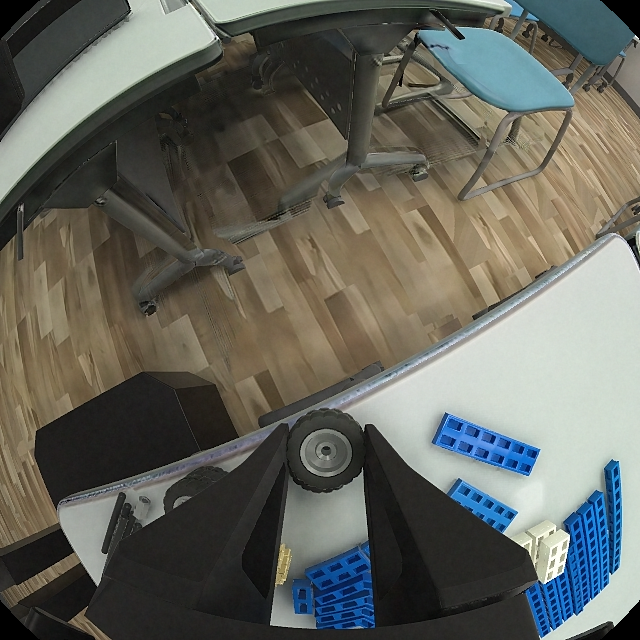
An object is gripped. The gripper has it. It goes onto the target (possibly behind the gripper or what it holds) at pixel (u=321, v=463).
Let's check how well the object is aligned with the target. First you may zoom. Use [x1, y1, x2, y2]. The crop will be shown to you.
[250, 300, 470, 520]
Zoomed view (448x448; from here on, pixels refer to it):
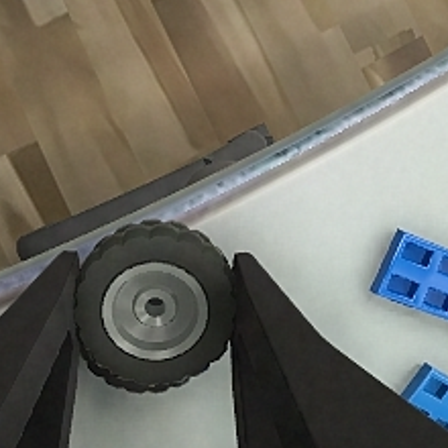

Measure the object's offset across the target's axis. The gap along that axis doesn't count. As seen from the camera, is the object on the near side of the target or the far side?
near

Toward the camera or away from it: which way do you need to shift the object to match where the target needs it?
Away

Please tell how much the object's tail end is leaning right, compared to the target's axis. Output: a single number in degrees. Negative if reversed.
+1

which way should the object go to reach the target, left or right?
left
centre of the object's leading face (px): (156, 291)
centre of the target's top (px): (144, 332)
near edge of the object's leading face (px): (165, 218)
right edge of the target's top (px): (216, 339)
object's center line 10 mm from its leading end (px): (155, 306)
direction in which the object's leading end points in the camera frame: [0.04, 0.14, 0.99]
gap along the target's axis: 2.3 mm
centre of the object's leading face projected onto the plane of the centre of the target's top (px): (156, 288)
